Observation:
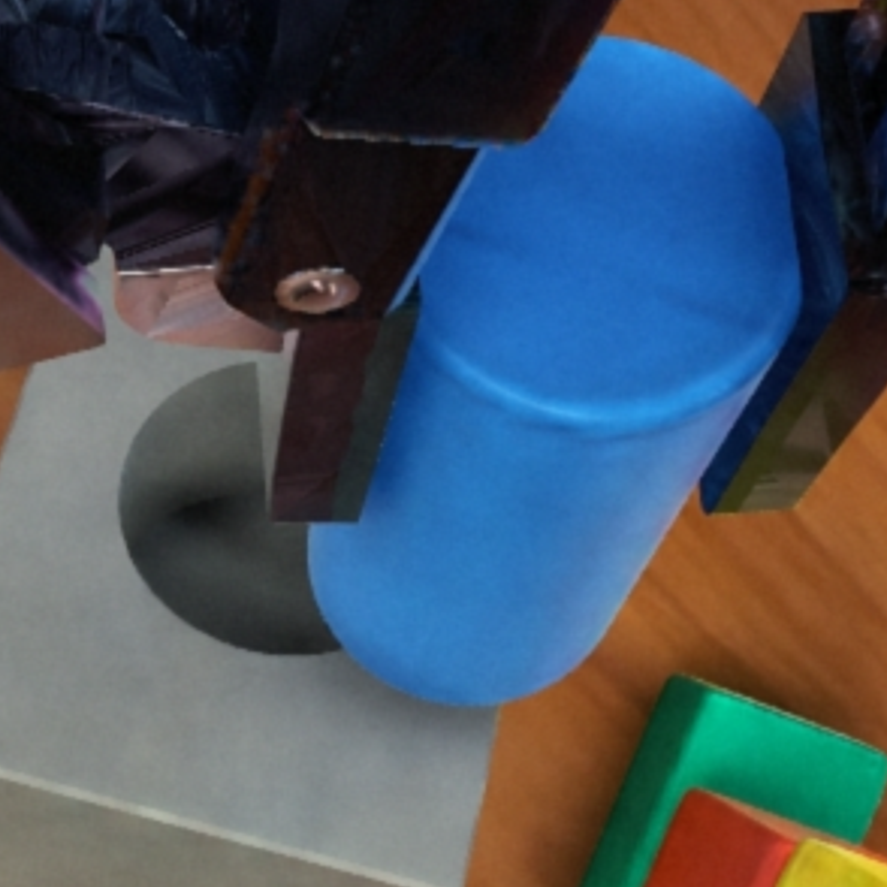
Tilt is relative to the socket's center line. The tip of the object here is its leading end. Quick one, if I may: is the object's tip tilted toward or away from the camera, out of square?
Away
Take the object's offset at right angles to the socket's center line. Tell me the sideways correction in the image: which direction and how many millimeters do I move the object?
Left, 17.8 mm
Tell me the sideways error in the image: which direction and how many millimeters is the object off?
Right, 17.8 mm
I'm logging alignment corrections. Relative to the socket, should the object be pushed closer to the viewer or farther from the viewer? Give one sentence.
It should be pushed farther from the viewer.
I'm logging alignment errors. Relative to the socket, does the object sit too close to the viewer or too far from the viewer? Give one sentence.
It sits too close to the viewer.
